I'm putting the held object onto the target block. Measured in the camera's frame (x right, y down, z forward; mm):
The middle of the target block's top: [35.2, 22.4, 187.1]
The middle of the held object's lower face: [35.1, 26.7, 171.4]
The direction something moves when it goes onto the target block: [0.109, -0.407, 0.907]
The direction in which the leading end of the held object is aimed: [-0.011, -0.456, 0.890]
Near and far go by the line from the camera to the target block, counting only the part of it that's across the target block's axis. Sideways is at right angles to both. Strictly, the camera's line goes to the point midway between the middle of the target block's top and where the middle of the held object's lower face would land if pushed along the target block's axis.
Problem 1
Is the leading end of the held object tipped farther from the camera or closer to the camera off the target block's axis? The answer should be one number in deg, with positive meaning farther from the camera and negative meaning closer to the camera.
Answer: -4

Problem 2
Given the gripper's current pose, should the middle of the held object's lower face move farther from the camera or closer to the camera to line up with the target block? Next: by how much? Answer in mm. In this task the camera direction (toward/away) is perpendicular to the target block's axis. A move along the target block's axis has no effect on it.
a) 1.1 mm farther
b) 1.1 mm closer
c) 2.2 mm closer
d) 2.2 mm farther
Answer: d

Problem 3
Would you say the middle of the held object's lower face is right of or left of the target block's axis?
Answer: Right

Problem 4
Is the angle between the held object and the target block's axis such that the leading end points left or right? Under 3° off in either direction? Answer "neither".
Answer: Left
